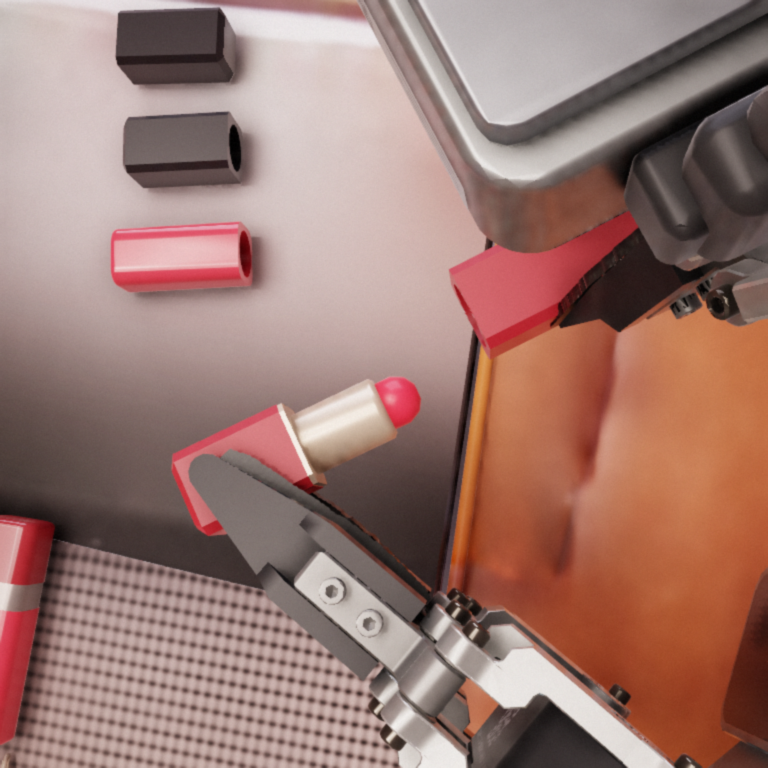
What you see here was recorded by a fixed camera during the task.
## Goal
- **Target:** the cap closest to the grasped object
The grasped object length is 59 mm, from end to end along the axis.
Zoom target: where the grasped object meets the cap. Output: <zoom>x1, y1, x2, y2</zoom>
<zoom>200, 180, 590, 570</zoom>
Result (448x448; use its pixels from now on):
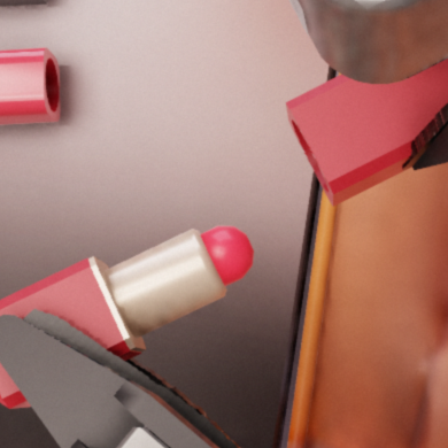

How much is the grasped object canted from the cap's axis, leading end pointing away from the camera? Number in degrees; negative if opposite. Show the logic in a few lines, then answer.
If it were straight, the grasped object would be seen about 91° from end-on
It's seen about 89° from end-on
Its tail end leans 91 - 89 = 2° towards the camera, so its leading end points away from the camera
Answer: 2

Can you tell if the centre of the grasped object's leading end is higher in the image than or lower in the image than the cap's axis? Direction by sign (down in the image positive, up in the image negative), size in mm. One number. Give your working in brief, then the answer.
Leading end at [249, 242], cap at [310, 156]
Gap along the axis ≈ 18.8 mm
Pushed straight in, it lands at [331, 201]
Its miss has a component of 50.0 px down in the image
Scale that way ≈ 4.9 px/mm
Offset = 50.0 / 4.9 = 10.2 mm
Answer: 10.2

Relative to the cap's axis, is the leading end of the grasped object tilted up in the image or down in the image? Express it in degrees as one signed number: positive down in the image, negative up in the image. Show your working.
Leading end at [249, 242]
30 mm back along its center line: [118, 305]
If it were straight, that would be at [120, 307]
The difference has a component of 2.9 px up in the image
At about 4.84 px/mm, that's 2.9 / 4.84 = 0.6 mm
Its tail end leans asin(0.6 / 30) = 1° that way, so its leading end points down in the image
Answer: 1

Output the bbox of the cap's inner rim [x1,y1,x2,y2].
[291, 119, 328, 192]

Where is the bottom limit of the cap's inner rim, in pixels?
[328, 193]

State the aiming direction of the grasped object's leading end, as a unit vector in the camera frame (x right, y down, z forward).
[0.90, -0.43, -0.01]
